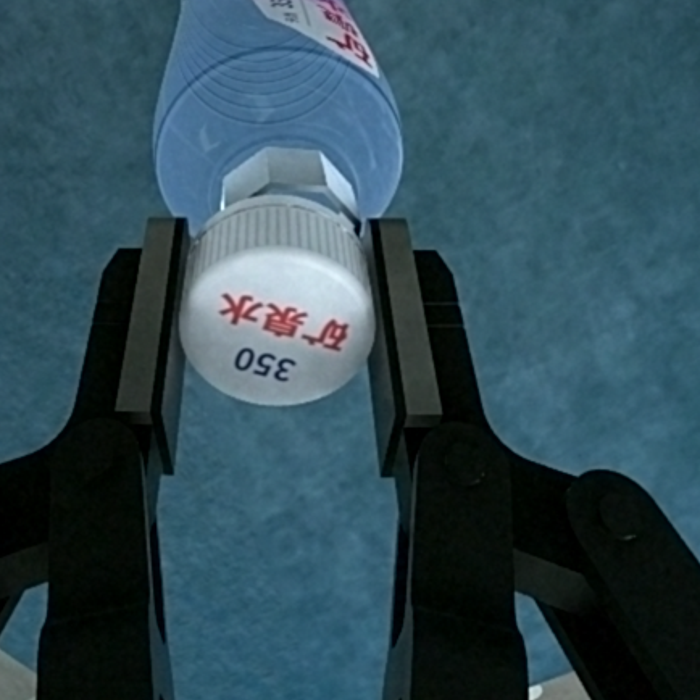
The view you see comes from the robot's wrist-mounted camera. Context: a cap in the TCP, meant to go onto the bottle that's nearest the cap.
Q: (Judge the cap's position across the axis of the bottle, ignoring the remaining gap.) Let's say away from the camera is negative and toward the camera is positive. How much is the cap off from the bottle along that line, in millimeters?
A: -3.1 mm
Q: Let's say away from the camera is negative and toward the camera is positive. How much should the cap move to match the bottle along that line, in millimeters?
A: +3.1 mm
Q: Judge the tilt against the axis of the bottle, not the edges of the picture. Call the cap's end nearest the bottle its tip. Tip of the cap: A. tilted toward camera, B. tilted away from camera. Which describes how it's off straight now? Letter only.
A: B
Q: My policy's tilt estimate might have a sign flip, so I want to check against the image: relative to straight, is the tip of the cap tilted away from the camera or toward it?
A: The tip is tilted away from the camera.
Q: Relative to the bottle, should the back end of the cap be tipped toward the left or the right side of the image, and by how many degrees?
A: Toward the right side, 3 degrees
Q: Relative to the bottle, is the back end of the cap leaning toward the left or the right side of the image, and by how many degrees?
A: Toward the left side, 3 degrees
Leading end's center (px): (276, 271)
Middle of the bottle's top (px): (289, 242)
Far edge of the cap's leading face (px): (284, 341)
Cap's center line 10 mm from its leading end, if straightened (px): (279, 308)
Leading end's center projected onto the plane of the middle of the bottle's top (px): (275, 258)
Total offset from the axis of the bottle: 4.4 mm
